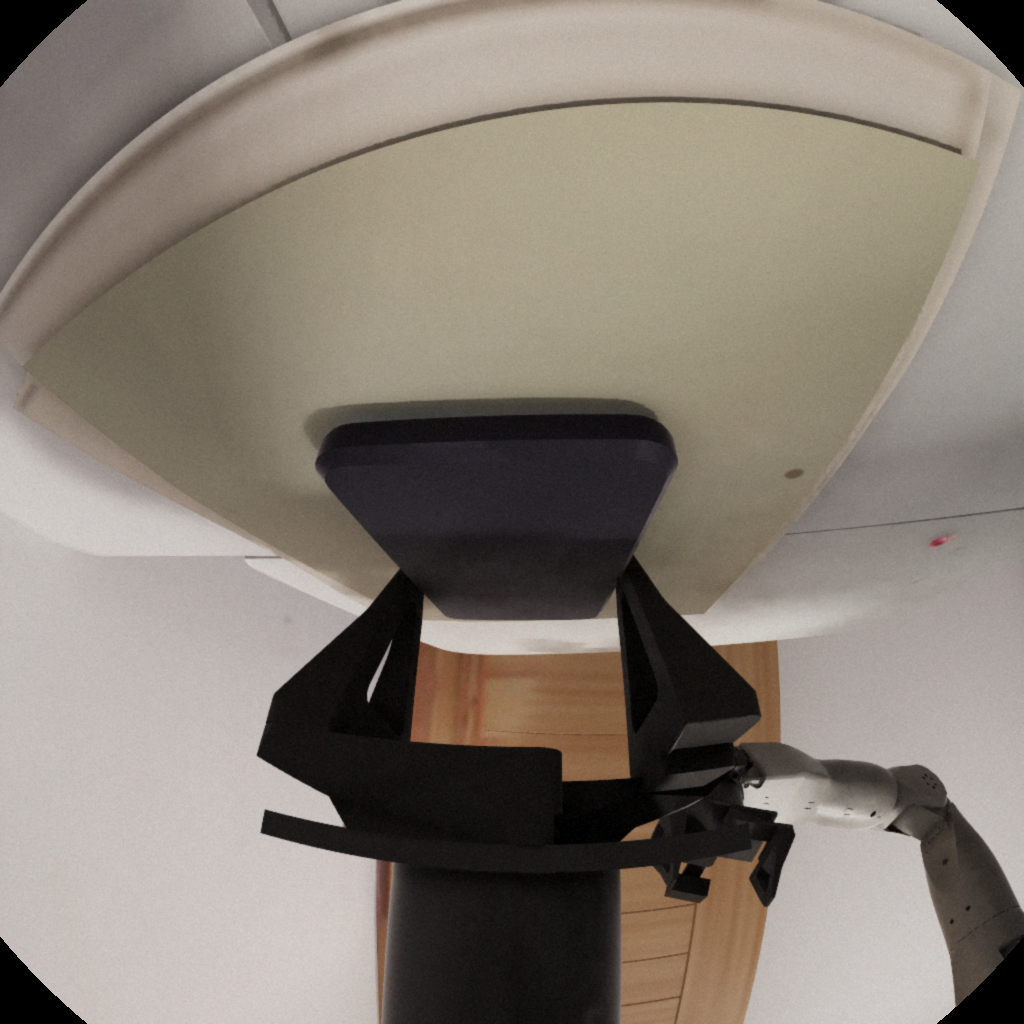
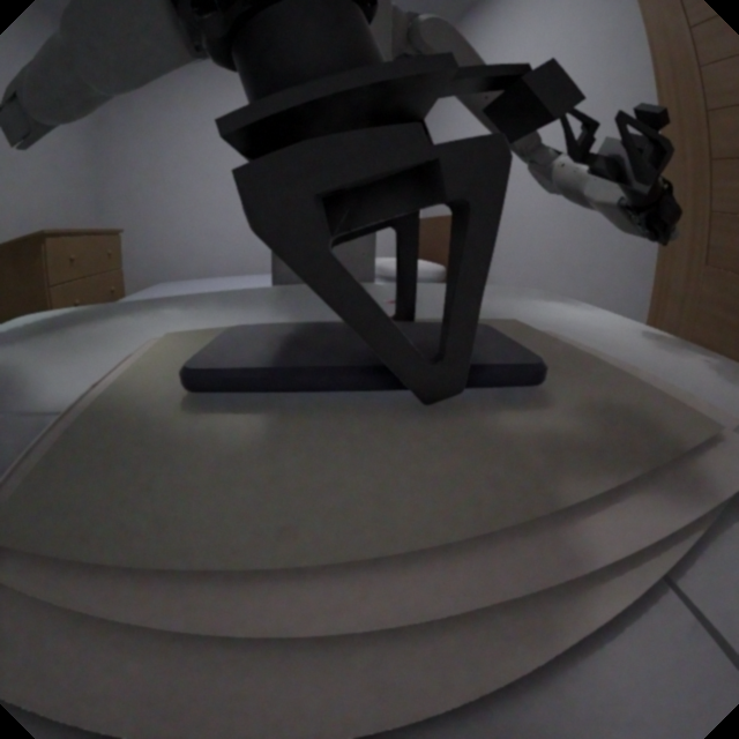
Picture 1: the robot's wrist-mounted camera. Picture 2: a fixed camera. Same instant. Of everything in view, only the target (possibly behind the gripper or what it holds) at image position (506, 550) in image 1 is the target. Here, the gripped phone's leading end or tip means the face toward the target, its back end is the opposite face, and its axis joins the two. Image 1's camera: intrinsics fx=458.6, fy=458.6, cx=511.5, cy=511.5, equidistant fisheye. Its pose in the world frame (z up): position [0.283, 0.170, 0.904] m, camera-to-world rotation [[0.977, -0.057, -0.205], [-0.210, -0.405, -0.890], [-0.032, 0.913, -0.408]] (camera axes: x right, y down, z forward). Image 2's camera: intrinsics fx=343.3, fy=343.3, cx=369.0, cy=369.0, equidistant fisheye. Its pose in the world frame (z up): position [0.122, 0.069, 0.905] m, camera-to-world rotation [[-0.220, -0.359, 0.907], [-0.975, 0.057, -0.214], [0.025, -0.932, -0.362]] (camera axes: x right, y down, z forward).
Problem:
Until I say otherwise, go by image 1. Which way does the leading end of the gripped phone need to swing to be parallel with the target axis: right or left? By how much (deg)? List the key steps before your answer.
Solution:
Leading end at (511, 547)
10 mm back along its center line: (511, 578)
If it were straight, that would be at (510, 579)
The difference has a component of 0.5 px right
At about 3.33 px/mm, that's 0.5 / 3.33 = 0.2 mm
Its back end leans asin(0.2 / 10) = 1° that way, so its leading end points left
Final answer: 1 degree right
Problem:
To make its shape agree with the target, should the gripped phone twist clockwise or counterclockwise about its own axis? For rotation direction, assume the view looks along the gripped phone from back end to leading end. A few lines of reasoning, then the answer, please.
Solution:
Across its leading end, its midline runs from (404, 547) to (623, 546)
Matched to the target, that would run from (409, 553) to (624, 540)
So it's rolled about 8° clockwise
Final answer: Counterclockwise
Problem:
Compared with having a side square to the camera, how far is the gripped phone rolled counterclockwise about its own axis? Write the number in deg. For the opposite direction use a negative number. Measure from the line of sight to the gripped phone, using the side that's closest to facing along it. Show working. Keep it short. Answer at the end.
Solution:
Across its leading end, its midline runs from (404, 547) to (623, 546)
Square to the camera, that would run from (402, 545) to (621, 549)
So it's rolled about 4° counterclockwise
Final answer: 4
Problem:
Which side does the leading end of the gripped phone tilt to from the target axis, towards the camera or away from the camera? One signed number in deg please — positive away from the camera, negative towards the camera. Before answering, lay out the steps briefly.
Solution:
If it were straight, the gripped phone would be seen about 70° from end-on
It's seen about 70° from end-on
Its back end leans 70 - 70 = 0°
Final answer: 0
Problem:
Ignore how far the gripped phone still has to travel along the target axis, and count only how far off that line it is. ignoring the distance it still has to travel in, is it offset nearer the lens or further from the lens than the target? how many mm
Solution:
nearer the lens, 12.7 mm
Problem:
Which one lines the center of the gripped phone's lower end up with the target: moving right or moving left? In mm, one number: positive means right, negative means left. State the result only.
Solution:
-1.7
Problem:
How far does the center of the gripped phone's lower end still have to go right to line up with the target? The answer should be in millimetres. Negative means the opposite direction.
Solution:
-1.7
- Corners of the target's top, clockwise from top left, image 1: (18, 371), (985, 165), (704, 613), (413, 620)
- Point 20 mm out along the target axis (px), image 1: (504, 609)
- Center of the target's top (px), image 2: (394, 369)
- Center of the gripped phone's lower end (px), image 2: (364, 360)
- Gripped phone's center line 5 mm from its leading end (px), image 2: (364, 348)
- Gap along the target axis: 3.3 mm
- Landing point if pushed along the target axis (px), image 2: (364, 367)
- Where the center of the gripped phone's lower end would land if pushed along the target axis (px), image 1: (512, 537)
